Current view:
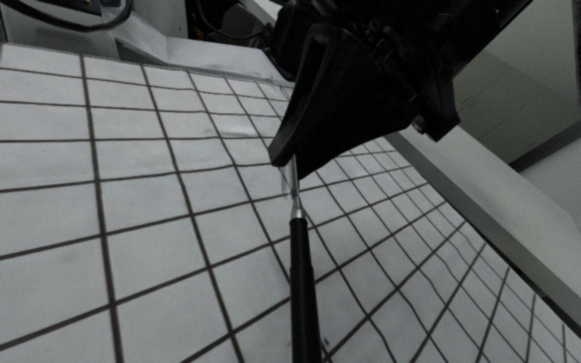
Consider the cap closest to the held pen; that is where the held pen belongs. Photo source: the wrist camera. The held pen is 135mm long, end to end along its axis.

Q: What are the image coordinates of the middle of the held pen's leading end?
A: [296, 198]
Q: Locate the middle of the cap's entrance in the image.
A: [290, 194]
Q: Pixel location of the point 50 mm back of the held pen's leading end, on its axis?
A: [303, 306]
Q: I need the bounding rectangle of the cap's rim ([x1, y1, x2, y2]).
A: [281, 189, 298, 199]
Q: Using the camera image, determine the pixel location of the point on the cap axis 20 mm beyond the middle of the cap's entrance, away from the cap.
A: [291, 226]
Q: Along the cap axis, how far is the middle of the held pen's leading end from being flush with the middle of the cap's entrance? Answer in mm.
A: 7 mm
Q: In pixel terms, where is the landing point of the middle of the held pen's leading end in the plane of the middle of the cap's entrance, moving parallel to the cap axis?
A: [295, 188]
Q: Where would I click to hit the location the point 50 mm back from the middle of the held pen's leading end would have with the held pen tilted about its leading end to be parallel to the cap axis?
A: [306, 309]
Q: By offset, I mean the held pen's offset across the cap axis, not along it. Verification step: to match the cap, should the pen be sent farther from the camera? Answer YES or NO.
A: YES
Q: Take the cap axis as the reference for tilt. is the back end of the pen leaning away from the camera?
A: no
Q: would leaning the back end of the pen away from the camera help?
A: yes
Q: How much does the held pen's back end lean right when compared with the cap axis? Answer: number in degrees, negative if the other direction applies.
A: -1
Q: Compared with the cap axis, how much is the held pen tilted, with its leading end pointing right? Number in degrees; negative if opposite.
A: 1
